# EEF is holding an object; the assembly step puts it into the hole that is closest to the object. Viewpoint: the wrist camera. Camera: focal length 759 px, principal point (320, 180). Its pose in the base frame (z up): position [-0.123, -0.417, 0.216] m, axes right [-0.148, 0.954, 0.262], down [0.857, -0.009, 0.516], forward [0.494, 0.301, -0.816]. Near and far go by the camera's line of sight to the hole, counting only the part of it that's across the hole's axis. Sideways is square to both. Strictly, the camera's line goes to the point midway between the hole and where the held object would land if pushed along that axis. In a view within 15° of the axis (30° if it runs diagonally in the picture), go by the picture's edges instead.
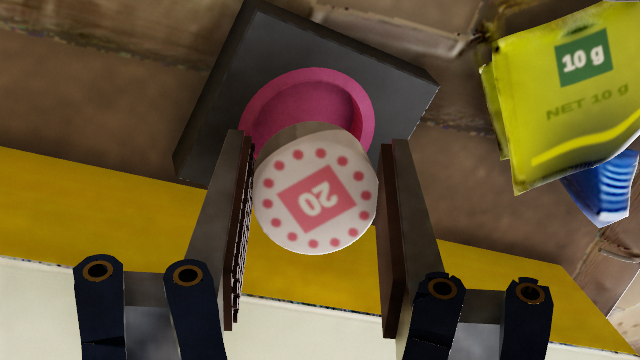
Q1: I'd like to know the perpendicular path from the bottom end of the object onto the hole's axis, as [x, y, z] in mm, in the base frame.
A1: [-4.0, 3.2, 0.0]

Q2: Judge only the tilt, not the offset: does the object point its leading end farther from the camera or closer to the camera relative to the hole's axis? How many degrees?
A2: farther, 13 deg

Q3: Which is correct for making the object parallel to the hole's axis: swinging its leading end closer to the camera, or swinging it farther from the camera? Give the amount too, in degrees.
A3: closer, 13 deg

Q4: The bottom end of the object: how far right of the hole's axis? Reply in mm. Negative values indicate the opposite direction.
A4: -4.8

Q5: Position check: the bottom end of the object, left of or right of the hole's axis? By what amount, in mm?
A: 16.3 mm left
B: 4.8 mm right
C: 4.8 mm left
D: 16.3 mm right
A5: C

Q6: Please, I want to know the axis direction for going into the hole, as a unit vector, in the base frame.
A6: [0.00, 0.00, -1.00]

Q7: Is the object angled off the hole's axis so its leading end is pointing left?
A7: no

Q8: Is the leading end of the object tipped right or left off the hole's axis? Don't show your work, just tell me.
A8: right

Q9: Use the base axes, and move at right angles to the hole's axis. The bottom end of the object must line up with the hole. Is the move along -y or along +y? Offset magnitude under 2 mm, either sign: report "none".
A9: +y

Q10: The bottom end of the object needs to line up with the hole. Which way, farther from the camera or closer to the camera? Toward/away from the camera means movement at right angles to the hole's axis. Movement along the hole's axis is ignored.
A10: closer

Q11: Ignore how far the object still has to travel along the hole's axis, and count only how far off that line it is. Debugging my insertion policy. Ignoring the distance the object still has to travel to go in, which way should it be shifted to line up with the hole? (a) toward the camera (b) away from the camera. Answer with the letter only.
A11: a
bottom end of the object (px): (312, 177)
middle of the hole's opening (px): (307, 133)
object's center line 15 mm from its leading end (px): (316, 198)
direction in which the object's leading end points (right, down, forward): [-0.09, -0.38, 0.92]
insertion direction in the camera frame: [-0.26, -0.52, 0.82]
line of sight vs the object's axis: 23 deg
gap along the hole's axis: 20.2 mm
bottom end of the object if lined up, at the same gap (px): (324, 165)
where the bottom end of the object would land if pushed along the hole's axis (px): (295, 144)
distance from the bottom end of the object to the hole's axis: 5.1 mm
